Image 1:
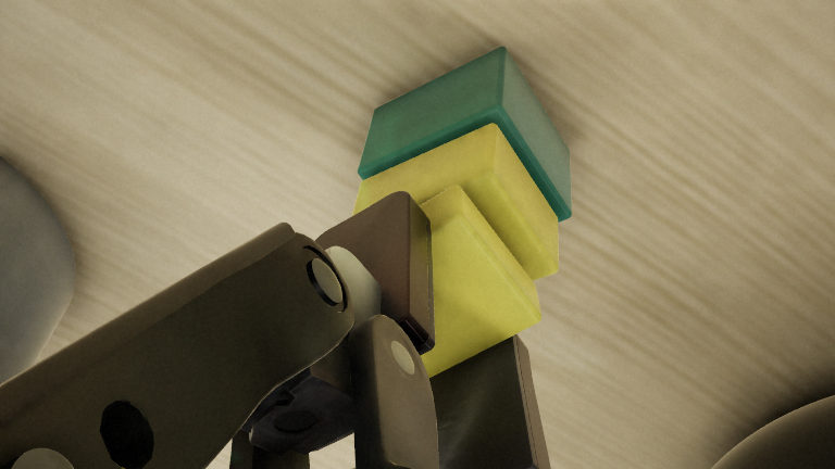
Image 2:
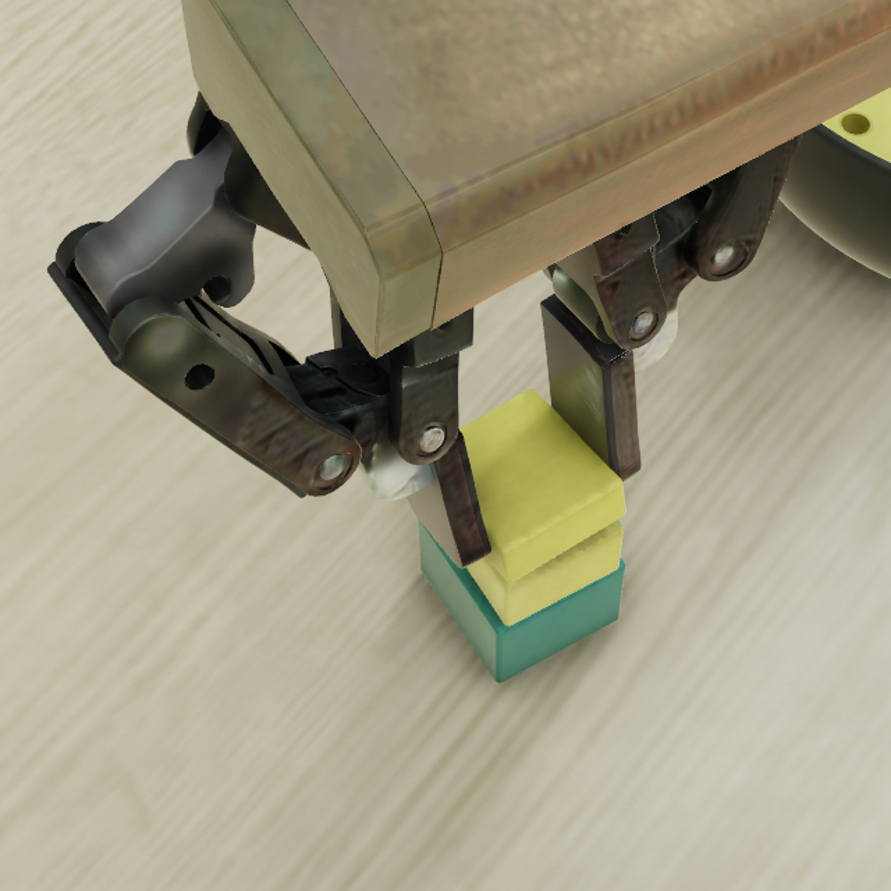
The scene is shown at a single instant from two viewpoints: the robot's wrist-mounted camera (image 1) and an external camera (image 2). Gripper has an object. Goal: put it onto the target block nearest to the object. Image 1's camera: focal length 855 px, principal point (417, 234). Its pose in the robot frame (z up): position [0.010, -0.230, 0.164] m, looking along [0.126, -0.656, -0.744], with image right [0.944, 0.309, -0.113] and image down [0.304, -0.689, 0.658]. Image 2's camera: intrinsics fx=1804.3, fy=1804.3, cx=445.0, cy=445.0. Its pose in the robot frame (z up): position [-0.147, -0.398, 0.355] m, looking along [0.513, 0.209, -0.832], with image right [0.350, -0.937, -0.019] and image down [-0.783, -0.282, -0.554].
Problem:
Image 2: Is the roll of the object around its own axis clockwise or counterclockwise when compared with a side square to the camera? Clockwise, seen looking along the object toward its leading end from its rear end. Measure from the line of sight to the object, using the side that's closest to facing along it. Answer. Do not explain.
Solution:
counterclockwise
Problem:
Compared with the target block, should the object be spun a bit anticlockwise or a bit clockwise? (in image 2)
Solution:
clockwise
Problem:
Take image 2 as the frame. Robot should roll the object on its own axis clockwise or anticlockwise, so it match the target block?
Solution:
clockwise
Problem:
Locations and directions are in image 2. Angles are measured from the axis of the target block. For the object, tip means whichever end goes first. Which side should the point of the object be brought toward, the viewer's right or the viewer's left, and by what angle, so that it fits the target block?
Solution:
The viewer's left, 8°
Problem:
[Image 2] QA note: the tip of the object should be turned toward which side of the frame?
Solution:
Left
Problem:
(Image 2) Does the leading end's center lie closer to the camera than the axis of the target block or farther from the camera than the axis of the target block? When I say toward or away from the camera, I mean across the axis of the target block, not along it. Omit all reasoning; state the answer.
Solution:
closer
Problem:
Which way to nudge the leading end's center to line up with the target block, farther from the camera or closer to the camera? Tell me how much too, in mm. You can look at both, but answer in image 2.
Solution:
farther, 4.6 mm
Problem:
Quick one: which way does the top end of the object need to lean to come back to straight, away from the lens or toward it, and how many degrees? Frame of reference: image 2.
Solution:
Toward the lens, 7°
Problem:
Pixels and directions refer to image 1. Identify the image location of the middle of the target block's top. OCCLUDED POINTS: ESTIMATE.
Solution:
(452, 253)
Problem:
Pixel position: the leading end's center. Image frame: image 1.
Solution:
(425, 275)
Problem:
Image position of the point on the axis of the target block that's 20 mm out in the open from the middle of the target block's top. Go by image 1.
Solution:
(443, 330)
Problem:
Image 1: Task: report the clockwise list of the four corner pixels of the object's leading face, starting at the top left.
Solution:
(312, 265), (457, 180), (537, 285), (398, 358)
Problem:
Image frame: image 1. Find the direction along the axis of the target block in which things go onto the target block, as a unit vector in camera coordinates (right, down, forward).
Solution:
[0.11, -0.66, 0.74]
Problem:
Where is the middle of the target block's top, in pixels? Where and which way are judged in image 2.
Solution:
(525, 499)
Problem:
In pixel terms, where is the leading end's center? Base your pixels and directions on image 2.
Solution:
(524, 500)
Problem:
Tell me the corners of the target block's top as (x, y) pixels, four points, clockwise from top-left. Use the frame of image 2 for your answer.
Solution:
(426, 471), (542, 413), (627, 528), (507, 590)
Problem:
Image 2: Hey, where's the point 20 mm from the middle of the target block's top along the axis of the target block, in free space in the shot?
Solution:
(527, 445)
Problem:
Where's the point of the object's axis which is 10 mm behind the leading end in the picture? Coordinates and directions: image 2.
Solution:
(518, 468)
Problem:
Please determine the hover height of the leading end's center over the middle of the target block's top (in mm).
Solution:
6.8 mm
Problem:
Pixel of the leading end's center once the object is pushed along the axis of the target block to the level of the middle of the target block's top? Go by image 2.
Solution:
(523, 518)
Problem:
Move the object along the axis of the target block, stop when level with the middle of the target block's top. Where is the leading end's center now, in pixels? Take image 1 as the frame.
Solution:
(429, 251)
